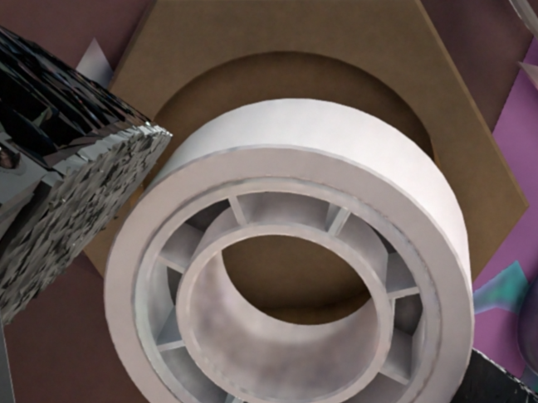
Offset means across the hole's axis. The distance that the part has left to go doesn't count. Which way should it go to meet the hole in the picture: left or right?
Left
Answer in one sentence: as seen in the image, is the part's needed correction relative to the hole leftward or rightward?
Its needed correction is leftward.
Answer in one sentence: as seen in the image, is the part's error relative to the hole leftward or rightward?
Its error is rightward.
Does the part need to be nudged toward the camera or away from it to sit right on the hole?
Away from it
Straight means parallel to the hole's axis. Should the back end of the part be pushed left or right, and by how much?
Right, 7°
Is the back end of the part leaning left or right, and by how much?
Left, 7°
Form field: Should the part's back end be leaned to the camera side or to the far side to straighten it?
The back end should be leaned 2° to the camera side.
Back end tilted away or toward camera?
away
